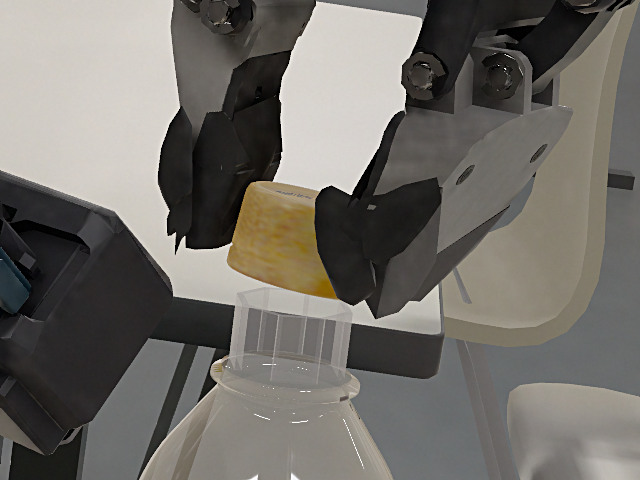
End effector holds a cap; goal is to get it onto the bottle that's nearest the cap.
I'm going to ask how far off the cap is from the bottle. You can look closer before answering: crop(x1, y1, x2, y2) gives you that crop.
crop(160, 120, 410, 370)
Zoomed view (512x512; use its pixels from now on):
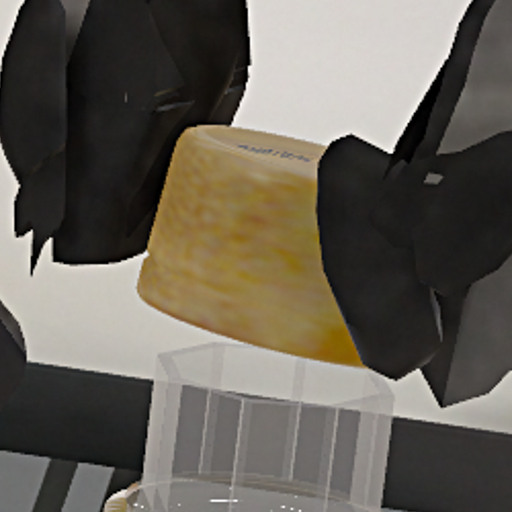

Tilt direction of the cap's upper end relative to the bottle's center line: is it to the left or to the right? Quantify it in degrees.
right, 7°

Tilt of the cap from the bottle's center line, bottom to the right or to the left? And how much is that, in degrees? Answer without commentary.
left, 7°

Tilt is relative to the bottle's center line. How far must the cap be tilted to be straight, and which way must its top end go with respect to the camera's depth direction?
6 degrees, top end toward the camera

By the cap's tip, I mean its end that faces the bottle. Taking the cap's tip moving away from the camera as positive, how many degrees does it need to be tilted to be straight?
6°

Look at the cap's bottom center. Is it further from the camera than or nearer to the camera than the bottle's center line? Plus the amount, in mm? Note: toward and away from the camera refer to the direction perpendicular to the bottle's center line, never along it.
further, 5 mm

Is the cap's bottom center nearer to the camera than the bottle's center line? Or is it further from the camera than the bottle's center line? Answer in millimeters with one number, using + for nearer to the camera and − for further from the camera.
-5

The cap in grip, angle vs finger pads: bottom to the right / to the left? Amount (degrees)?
right, 1°

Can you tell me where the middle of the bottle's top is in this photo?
(274, 373)

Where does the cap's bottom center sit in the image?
(278, 328)

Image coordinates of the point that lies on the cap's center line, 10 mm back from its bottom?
(304, 231)

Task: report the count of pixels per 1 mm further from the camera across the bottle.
2.6

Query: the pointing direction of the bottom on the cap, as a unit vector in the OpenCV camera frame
[-0.25, 0.96, 0.13]

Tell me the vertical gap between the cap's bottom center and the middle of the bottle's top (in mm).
3 mm

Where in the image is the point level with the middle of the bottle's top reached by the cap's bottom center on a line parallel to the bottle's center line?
(274, 360)

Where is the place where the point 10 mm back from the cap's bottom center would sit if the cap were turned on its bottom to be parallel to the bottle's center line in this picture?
(291, 230)

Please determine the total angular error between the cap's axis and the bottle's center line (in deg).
9°
